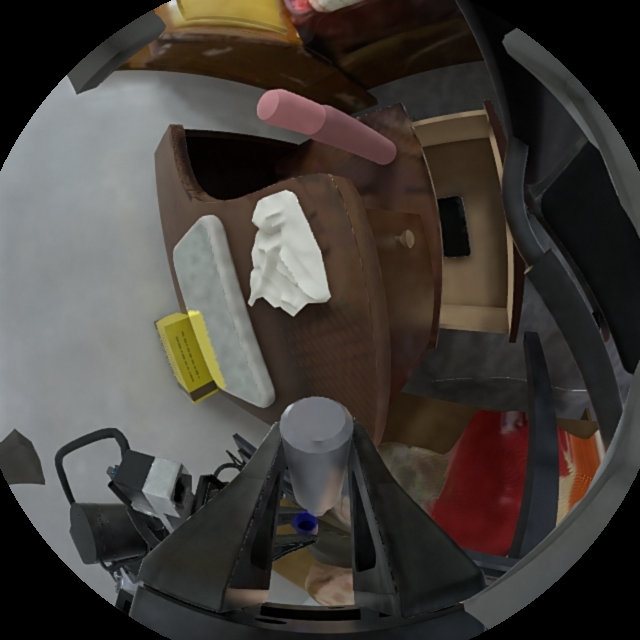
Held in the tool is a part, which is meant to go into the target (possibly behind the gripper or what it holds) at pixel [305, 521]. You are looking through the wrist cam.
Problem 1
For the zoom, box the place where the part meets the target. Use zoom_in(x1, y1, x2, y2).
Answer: zoom_in(270, 450, 370, 550)
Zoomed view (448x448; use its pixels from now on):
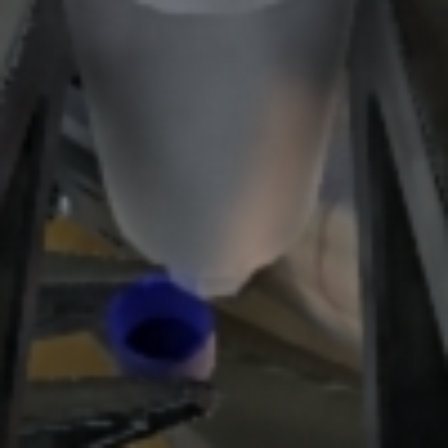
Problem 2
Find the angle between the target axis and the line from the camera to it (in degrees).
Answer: 19°
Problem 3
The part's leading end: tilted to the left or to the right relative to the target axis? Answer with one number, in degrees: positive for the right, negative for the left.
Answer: 1
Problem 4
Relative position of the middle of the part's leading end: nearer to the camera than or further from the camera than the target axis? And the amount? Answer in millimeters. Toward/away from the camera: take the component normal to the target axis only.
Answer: further, 1 mm
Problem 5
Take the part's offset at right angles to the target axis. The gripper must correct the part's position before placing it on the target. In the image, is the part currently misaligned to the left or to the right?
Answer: To the right
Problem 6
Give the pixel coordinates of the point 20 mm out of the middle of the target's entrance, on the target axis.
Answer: [155, 281]
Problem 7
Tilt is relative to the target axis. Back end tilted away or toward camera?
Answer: toward
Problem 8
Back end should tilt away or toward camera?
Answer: away
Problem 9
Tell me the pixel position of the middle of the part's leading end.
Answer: [210, 258]
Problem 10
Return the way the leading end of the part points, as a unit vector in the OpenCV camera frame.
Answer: [0.00, 0.88, 0.47]
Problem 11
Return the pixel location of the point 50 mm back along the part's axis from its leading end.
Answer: [208, 132]
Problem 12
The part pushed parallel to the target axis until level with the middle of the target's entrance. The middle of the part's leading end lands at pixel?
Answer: [210, 312]
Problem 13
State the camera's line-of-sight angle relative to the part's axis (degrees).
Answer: 18°
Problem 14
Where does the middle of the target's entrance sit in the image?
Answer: [160, 320]
